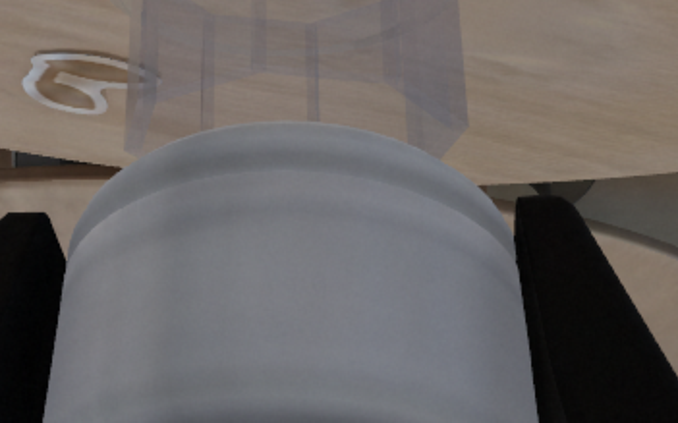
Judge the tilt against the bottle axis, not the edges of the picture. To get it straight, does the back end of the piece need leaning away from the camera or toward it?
Away from the camera

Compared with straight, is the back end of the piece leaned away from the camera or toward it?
Toward the camera

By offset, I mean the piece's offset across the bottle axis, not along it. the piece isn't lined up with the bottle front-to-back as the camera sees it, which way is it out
forward, toward the camera

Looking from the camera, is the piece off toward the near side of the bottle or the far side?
Near side
